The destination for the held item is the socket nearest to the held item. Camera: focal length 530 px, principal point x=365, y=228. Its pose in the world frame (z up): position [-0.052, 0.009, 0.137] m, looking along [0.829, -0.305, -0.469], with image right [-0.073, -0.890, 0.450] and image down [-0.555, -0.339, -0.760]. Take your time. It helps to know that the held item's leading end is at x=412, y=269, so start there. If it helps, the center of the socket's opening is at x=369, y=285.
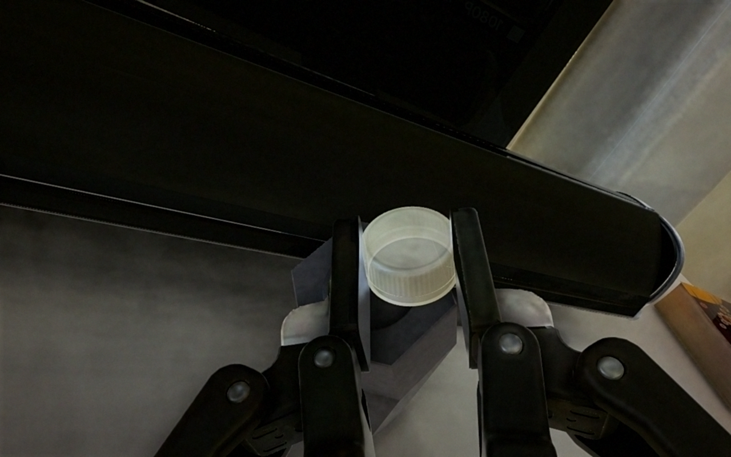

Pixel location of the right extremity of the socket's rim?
x=417, y=277
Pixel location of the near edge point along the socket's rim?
x=376, y=329
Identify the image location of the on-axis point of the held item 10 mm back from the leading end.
x=409, y=244
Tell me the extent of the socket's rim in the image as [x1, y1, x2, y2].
[322, 245, 418, 330]
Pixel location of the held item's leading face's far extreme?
x=404, y=236
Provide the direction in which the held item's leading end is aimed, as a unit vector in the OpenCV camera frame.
[0.14, 0.71, 0.69]
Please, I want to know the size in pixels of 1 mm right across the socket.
3.4
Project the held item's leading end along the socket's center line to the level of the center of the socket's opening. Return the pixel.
x=413, y=279
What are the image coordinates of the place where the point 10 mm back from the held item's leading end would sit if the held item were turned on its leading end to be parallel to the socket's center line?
x=409, y=249
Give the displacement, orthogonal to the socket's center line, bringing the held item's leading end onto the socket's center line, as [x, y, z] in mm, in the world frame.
[0.4, 10.5, -7.6]
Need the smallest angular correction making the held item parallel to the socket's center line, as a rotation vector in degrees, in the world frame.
[-1, -8, 6]
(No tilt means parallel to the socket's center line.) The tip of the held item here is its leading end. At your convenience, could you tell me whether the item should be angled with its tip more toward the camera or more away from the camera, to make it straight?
Away
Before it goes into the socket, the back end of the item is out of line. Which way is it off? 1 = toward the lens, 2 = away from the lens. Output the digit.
2
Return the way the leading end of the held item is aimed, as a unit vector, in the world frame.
[0.16, -0.57, -0.80]
